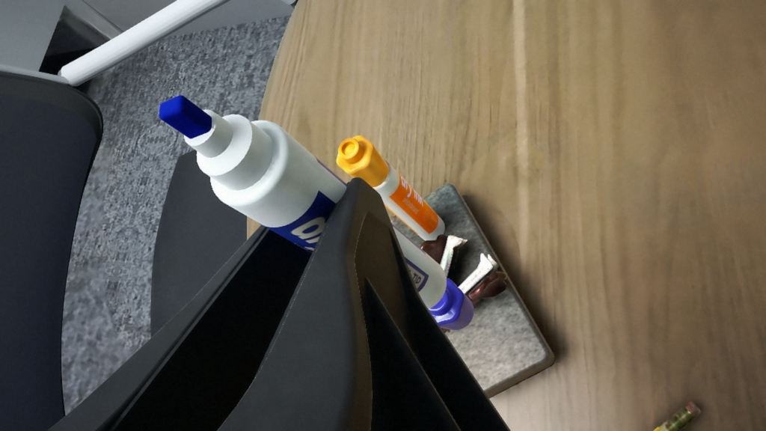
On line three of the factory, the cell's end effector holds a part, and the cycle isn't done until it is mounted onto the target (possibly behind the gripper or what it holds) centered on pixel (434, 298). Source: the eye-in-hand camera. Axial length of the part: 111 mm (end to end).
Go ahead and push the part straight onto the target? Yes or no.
No. Shift the part 6 mm left and 3 mm up in the image. Then slide it straight on.
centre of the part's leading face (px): (421, 284)
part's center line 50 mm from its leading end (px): (350, 234)
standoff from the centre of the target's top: 32 mm
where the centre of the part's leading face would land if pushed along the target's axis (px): (450, 303)
